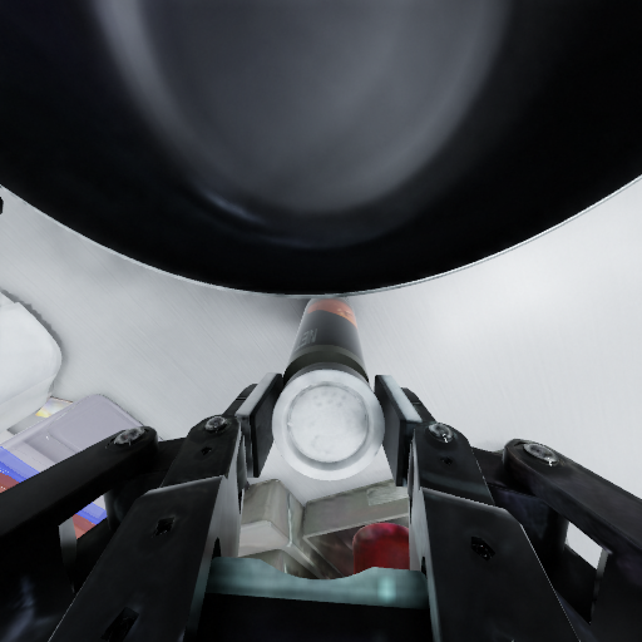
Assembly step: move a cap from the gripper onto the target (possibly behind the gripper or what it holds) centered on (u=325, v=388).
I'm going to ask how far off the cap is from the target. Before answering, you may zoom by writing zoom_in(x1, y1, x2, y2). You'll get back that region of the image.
zoom_in(220, 320, 420, 520)
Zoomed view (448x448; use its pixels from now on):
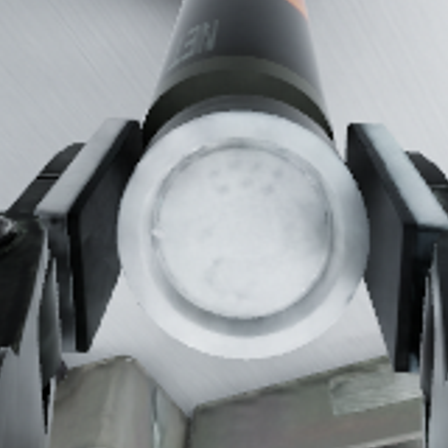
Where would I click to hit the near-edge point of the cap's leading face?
(247, 94)
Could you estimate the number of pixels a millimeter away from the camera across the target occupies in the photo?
3.8
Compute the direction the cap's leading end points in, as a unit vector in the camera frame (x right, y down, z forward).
[0.04, -0.05, 1.00]
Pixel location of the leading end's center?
(241, 202)
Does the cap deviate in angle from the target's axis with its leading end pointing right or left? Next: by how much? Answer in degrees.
left, 1 degree
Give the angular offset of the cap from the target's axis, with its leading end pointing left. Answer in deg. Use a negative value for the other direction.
1
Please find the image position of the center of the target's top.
(236, 153)
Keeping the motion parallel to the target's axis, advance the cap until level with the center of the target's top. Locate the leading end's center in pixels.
(244, 156)
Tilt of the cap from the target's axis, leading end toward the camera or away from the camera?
away
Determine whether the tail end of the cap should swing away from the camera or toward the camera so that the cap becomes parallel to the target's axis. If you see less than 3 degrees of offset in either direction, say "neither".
away
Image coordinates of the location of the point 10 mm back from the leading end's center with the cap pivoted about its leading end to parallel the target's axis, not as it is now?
(239, 248)
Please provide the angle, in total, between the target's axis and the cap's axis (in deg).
21 degrees
